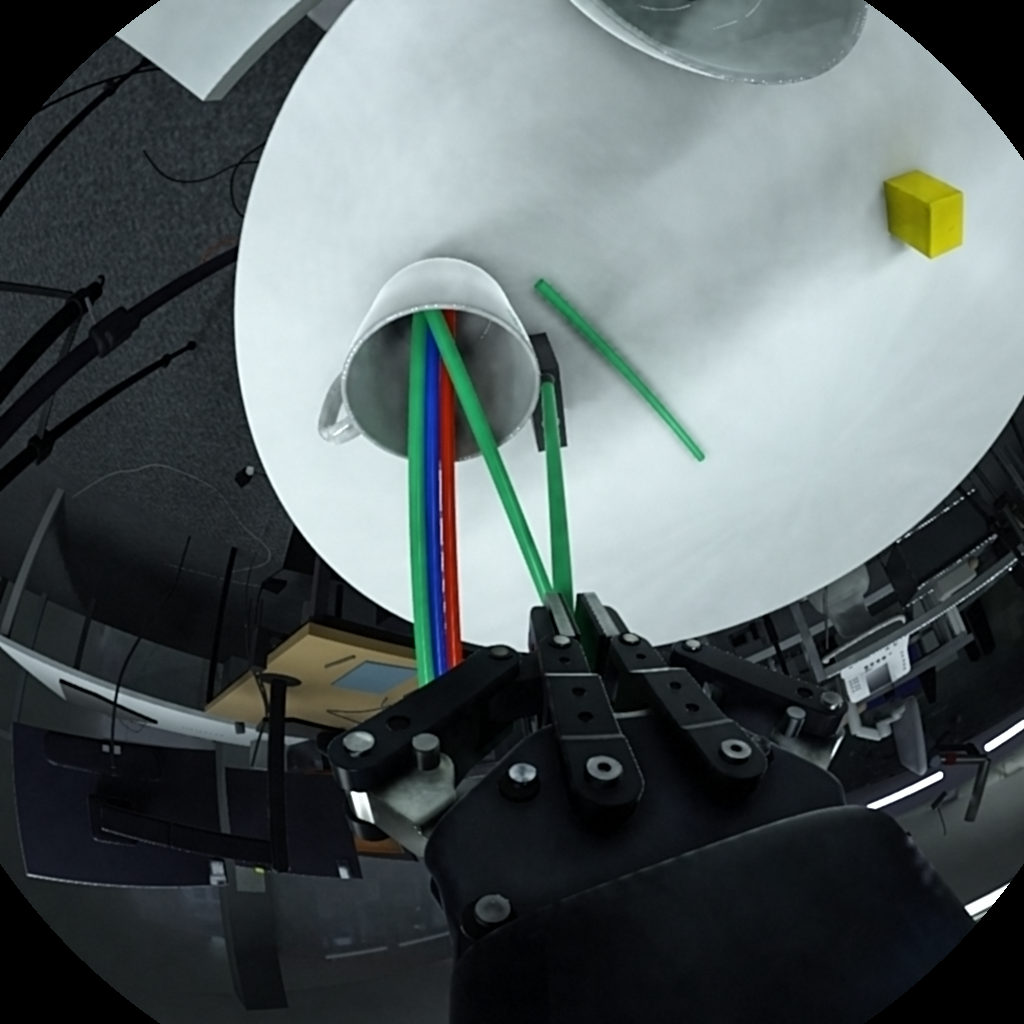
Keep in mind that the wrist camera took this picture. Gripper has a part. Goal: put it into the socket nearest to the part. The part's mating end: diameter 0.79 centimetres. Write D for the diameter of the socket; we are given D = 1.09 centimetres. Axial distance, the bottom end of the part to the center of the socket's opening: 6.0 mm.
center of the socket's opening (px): (544, 381)
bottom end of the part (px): (547, 387)
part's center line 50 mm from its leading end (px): (552, 445)
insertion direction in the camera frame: [-0.13, -0.79, 0.60]
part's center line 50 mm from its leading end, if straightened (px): (565, 443)
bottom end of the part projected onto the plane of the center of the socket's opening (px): (545, 381)
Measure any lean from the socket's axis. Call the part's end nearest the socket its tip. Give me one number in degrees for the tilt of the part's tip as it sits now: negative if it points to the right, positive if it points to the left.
-8°
